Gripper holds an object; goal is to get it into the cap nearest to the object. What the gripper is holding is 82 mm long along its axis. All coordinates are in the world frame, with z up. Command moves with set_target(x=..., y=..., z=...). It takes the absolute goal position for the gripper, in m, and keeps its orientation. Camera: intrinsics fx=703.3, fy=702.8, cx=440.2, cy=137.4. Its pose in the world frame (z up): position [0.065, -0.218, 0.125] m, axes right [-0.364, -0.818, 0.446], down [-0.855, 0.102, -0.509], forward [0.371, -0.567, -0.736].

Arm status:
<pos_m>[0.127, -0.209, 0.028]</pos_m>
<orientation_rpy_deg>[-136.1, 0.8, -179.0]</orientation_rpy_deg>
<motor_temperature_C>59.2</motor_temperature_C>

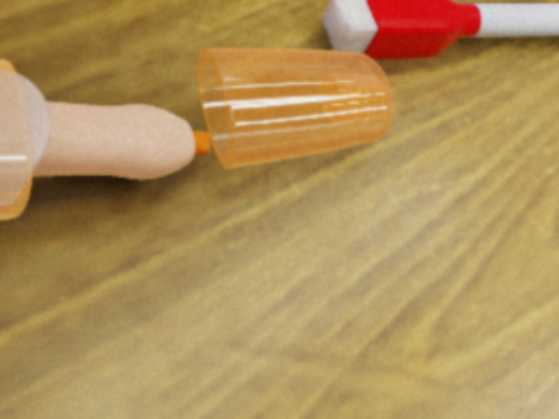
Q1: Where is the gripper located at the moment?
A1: [0.127, -0.209, 0.028]
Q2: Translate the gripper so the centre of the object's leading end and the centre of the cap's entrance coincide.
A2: set_target(x=0.136, y=-0.212, z=0.027)
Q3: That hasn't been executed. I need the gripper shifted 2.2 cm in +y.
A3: set_target(x=0.127, y=-0.187, z=0.028)
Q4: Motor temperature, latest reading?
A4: 59.2 C
